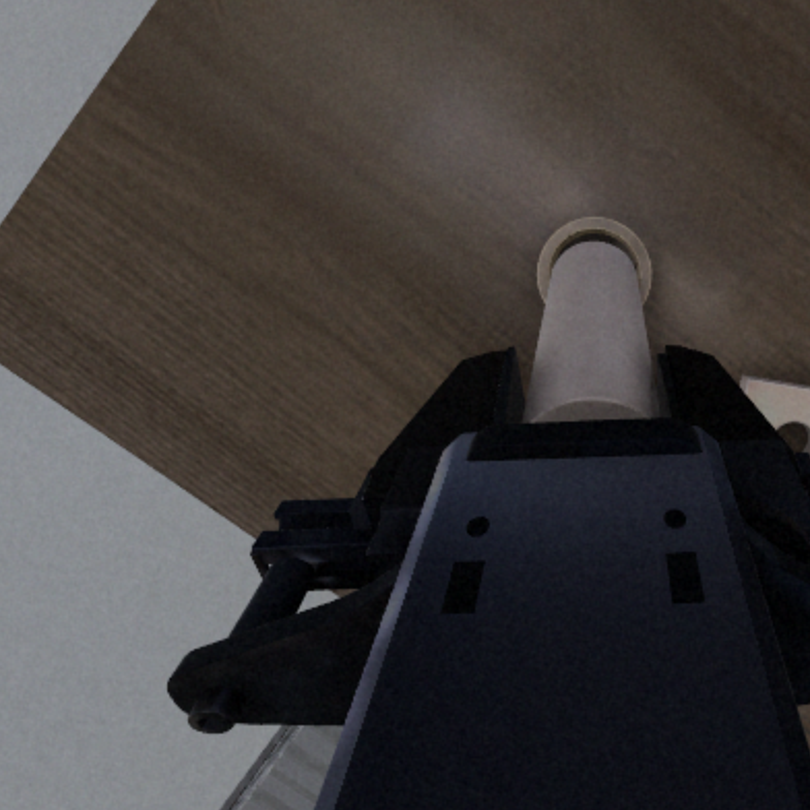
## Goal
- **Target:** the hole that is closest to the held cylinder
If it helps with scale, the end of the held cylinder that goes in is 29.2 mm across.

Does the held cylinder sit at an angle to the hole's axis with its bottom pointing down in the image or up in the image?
Up
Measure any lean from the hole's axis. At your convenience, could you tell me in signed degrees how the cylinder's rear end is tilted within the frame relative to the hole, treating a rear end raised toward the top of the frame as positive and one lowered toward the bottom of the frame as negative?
-23°
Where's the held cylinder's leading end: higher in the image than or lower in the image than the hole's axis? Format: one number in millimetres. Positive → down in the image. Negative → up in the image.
2.6
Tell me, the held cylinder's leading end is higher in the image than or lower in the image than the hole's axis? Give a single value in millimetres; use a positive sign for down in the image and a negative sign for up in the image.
2.6
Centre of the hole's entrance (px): (594, 274)
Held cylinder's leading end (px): (594, 282)
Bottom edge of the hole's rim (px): (594, 321)
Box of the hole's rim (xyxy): [548, 228, 640, 320]
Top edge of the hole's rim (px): (594, 227)
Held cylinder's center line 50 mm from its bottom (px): (593, 356)
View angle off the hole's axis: 2 degrees
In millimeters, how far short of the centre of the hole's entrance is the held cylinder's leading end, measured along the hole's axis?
Can't tell exactly when looking along the axis: about 0 to 14 mm. A side view would help.
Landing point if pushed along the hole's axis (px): (594, 282)
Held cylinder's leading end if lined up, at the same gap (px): (594, 274)
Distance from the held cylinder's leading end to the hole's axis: 2.6 mm
